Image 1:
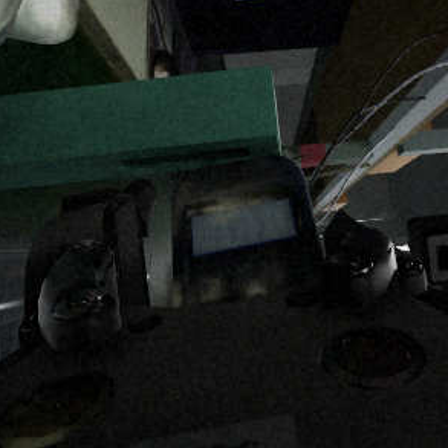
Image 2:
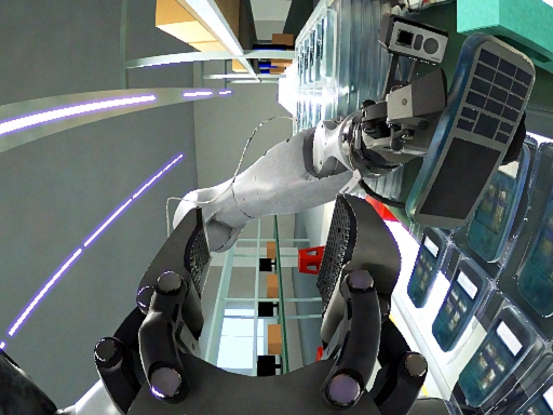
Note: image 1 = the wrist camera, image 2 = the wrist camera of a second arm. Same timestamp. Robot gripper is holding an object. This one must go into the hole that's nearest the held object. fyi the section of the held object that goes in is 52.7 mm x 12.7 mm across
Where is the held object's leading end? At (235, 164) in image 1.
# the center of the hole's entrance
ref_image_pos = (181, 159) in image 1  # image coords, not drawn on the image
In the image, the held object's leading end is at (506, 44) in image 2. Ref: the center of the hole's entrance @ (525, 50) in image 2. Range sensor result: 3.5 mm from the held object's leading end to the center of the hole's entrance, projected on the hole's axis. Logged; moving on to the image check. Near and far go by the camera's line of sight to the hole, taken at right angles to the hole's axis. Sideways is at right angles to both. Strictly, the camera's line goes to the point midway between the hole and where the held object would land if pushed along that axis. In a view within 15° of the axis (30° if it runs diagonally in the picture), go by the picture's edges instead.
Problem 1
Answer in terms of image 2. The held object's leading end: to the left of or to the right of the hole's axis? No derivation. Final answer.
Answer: left
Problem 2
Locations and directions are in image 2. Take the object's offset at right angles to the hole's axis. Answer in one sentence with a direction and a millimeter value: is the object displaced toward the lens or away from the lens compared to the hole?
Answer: It is displaced 18.6 mm toward the lens.
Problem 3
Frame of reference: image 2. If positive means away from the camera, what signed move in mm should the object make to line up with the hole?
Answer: +18.6 mm
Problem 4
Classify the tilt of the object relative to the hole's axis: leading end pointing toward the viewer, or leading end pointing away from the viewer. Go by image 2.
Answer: toward
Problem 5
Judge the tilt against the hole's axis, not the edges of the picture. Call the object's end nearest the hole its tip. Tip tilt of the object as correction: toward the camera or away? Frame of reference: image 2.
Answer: As correction, the tip should be tilted 7° away from the camera.
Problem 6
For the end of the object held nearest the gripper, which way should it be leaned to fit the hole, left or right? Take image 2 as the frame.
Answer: right
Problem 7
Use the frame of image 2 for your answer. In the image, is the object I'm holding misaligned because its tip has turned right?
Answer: Yes
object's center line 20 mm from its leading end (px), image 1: (241, 211)
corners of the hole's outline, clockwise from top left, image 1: (106, 161), (247, 146), (251, 156), (122, 170)
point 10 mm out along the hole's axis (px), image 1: (182, 183)
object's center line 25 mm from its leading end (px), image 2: (494, 84)
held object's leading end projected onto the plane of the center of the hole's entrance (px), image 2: (507, 38)
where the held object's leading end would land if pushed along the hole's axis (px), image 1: (235, 156)
